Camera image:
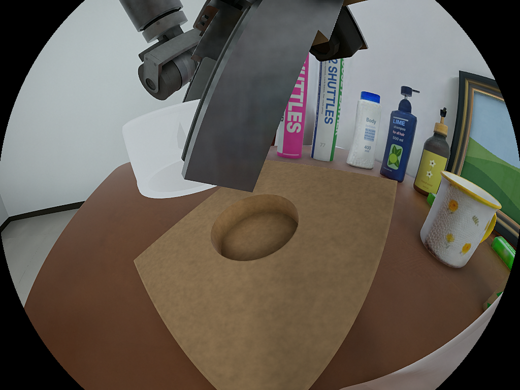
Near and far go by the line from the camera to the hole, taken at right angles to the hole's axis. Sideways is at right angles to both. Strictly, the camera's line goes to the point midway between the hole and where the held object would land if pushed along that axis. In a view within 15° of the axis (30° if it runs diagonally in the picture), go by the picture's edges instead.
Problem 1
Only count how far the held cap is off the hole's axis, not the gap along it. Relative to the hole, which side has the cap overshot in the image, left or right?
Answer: Left
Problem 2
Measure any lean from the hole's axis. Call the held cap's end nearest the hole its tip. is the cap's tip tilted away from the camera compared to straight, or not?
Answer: no
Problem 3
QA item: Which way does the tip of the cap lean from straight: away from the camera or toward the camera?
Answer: The tip leans 2° toward the camera.
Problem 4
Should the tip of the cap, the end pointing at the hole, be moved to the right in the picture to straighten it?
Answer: Yes
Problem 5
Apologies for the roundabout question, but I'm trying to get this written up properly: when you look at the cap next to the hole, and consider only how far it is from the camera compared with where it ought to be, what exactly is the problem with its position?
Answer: It's too close to the camera
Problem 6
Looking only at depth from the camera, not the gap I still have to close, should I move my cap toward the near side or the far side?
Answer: Toward the far side.
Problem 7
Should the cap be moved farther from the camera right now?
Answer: Yes
